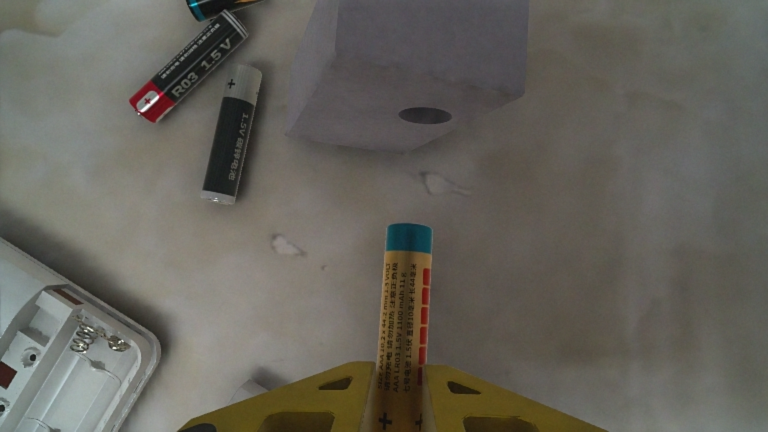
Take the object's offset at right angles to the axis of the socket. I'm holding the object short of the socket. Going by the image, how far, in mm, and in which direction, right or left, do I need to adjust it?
2 mm, right
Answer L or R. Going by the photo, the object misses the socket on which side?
L
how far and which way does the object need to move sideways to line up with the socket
2 mm right
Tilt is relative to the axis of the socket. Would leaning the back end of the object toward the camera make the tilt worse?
Yes
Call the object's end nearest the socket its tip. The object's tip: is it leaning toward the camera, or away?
away
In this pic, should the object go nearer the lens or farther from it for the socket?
Farther
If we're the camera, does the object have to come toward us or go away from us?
away from us
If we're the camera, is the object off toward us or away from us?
toward us
